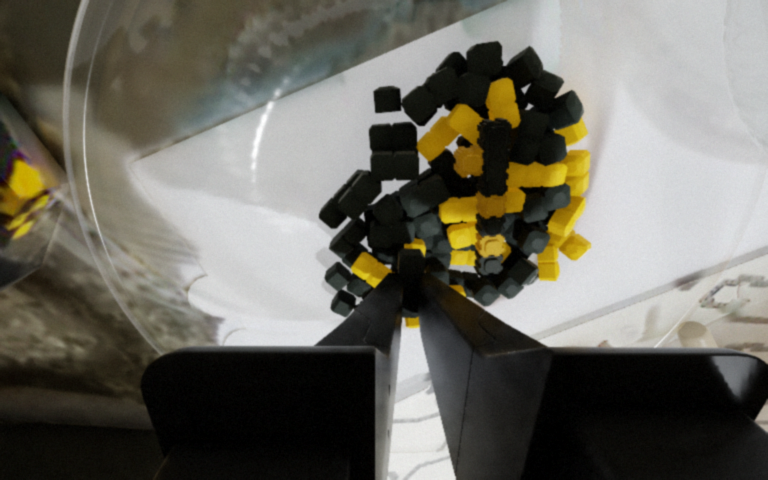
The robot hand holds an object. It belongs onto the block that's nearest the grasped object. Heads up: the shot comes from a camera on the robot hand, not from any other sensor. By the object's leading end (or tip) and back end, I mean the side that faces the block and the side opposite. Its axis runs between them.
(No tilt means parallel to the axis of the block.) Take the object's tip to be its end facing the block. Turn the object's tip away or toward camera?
toward
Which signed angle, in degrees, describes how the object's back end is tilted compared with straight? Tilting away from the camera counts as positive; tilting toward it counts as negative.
-7°
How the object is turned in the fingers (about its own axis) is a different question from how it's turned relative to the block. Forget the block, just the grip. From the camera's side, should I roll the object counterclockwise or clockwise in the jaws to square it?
counterclockwise
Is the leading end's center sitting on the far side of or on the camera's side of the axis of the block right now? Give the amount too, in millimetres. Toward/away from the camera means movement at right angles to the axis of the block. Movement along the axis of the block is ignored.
Far side, 2 mm
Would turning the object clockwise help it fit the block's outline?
Yes.
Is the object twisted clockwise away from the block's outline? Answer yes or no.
No
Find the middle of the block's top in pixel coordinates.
(413, 262)
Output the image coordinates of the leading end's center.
(408, 279)
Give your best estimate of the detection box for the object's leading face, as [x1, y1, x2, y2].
[394, 248, 423, 308]
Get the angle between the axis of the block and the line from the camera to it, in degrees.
30 degrees
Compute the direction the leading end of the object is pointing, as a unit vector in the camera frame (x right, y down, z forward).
[-0.01, -0.31, 0.95]
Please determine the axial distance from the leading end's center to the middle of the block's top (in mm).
7 mm
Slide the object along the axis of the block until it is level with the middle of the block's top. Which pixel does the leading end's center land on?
(406, 269)
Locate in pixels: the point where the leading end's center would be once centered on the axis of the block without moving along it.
(416, 272)
